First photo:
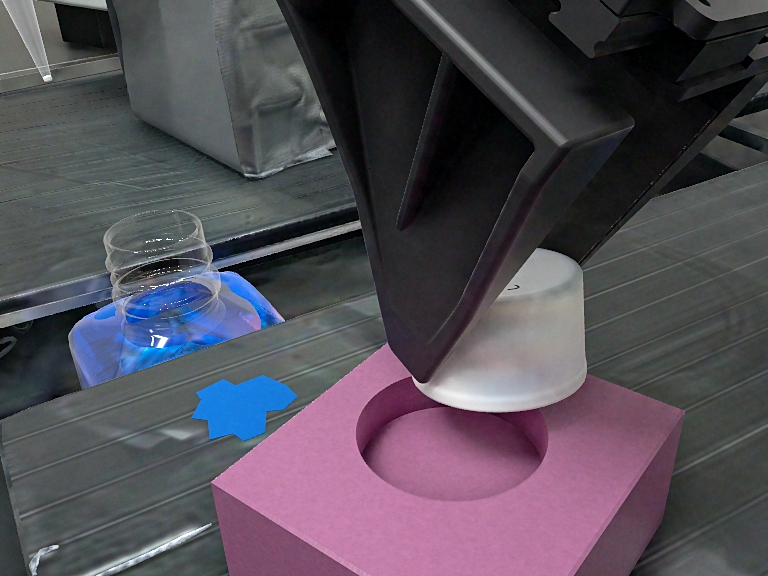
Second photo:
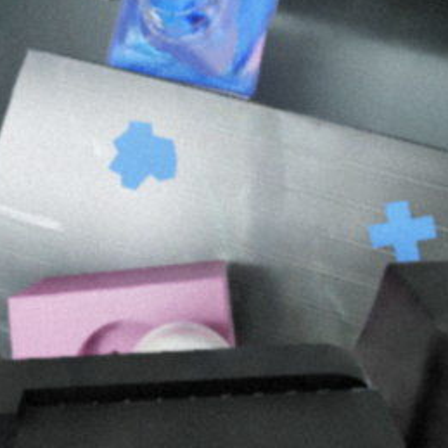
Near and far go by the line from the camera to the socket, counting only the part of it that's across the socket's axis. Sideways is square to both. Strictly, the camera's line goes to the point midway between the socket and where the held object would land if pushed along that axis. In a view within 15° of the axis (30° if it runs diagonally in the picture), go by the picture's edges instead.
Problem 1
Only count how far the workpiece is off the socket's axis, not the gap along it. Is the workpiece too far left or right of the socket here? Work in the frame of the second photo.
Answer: right
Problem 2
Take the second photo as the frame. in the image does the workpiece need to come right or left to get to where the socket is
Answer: left
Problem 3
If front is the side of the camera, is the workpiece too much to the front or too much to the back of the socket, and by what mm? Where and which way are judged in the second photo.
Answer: Too much to the front, 8.0 mm.
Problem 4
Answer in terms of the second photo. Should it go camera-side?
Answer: No.
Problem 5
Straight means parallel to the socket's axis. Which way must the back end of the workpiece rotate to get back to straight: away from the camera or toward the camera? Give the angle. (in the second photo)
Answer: Away from the camera, 12°
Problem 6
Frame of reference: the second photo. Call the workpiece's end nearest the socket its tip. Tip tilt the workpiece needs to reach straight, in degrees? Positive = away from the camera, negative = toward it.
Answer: -12°
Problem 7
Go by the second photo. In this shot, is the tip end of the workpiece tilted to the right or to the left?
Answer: It's tilted to the left.
